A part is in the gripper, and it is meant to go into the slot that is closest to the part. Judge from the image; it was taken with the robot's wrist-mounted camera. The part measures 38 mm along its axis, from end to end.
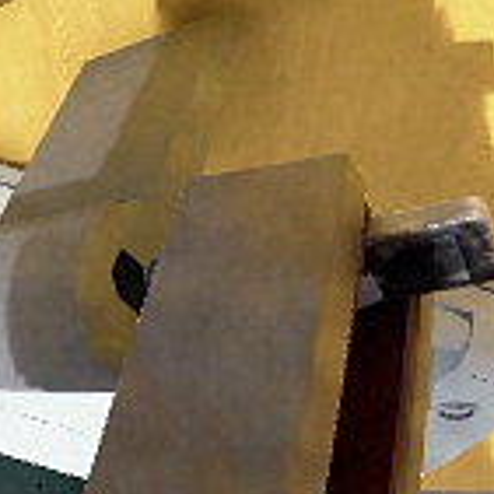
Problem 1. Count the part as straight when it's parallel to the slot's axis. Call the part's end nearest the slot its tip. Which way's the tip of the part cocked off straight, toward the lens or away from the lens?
Toward
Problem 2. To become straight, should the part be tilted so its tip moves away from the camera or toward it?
It should be tilted so its tip moves away from the camera.
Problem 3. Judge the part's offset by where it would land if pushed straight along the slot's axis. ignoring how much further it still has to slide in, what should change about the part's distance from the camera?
make it farther
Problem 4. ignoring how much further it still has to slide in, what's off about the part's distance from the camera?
it's too close
